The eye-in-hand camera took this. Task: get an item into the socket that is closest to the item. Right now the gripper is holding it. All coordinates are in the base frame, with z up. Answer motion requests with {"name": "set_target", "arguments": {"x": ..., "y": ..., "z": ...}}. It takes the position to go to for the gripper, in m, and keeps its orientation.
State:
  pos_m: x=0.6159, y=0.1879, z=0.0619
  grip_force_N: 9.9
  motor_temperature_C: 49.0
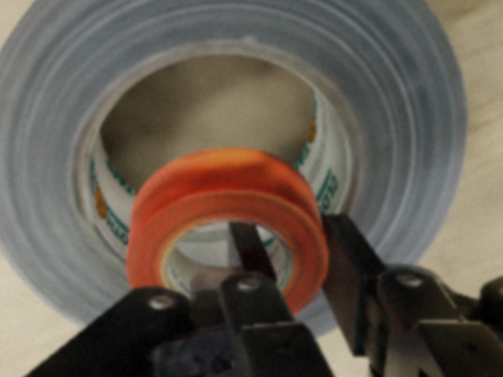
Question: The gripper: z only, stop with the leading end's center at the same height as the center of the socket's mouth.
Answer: {"name": "set_target", "arguments": {"x": 0.6159, "y": 0.1879, "z": 0.0575}}
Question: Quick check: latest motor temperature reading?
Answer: 49.0 C
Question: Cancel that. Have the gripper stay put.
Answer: {"name": "set_target", "arguments": {"x": 0.6159, "y": 0.1879, "z": 0.0619}}
